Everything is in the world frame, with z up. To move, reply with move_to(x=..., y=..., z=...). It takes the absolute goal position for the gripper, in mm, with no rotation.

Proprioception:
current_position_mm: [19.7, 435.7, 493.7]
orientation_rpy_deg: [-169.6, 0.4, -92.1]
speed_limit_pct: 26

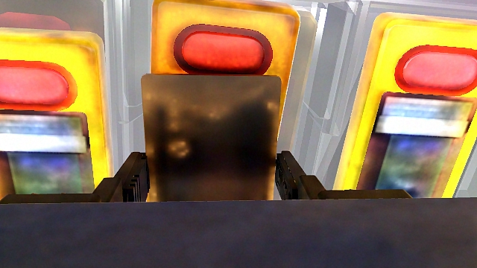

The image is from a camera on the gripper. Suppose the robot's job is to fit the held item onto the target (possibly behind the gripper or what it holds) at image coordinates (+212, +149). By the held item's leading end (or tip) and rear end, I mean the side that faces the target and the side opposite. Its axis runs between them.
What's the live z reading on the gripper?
493.7
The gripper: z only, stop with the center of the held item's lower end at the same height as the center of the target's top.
move_to(x=19.7, y=435.7, z=483.2)
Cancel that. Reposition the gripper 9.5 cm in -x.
move_to(x=-75.3, y=435.7, z=493.7)
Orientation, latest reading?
[-169.6, 0.4, -92.1]
